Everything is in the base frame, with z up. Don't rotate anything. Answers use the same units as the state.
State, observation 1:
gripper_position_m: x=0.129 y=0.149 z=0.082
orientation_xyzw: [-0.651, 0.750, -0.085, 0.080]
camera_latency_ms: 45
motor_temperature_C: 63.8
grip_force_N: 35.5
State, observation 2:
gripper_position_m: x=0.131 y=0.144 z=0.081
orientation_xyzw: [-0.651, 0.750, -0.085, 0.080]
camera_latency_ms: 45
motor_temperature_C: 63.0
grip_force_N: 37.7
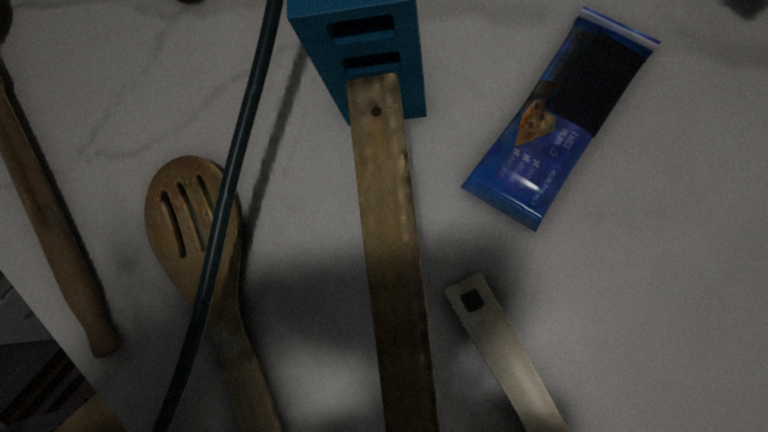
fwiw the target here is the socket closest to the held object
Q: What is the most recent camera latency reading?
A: 45 ms
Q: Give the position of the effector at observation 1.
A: x=0.129 y=0.149 z=0.082
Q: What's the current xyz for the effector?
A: x=0.131 y=0.144 z=0.081
